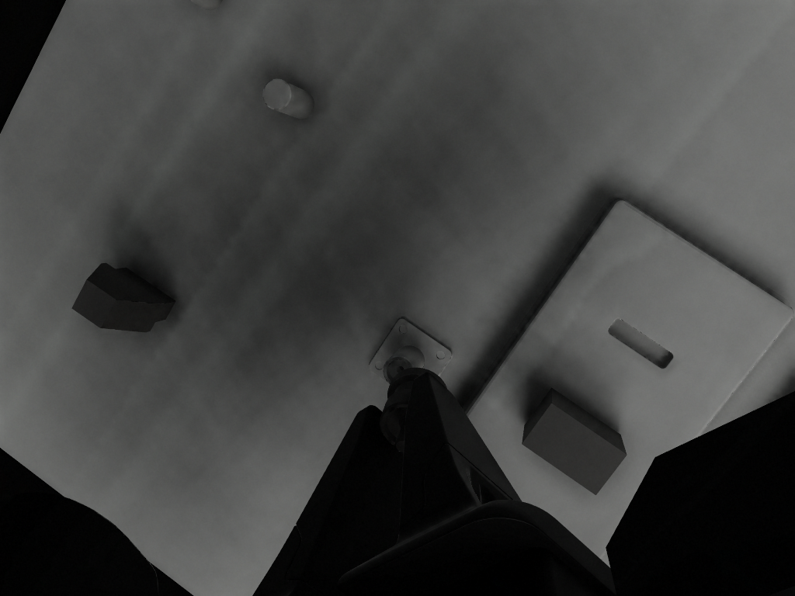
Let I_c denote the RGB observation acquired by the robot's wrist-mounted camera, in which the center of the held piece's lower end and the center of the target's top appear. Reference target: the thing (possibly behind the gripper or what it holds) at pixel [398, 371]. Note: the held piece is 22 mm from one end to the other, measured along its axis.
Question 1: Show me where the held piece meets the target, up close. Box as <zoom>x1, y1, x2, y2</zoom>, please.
<zoom>340, 300, 490, 450</zoom>
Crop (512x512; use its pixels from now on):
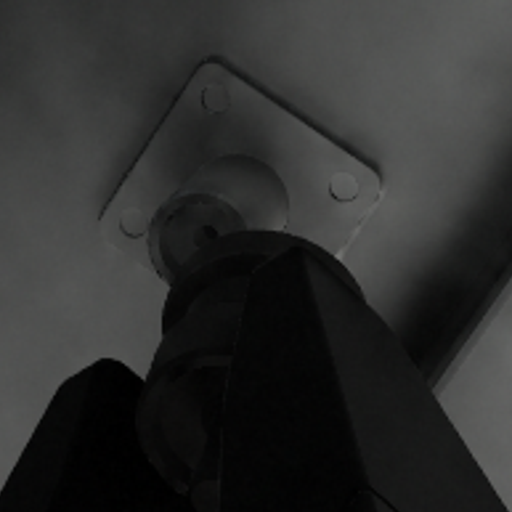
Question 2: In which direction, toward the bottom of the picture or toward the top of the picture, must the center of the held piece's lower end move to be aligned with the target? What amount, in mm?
up, 3.7 mm
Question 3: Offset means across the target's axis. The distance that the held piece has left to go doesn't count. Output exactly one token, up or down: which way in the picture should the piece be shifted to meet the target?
up
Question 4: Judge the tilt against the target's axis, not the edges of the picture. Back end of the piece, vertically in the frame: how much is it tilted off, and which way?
19°, down
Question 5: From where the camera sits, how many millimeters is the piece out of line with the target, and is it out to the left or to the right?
6.2 mm, to the right
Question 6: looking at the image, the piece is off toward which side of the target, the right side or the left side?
the right side
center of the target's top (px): (200, 244)
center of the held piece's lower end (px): (269, 314)
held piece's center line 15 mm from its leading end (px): (233, 435)
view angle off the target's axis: 17 degrees
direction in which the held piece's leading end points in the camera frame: [0.19, -0.43, 0.88]
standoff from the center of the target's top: 5.4 mm
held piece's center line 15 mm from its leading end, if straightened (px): (230, 367)
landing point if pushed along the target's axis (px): (282, 297)
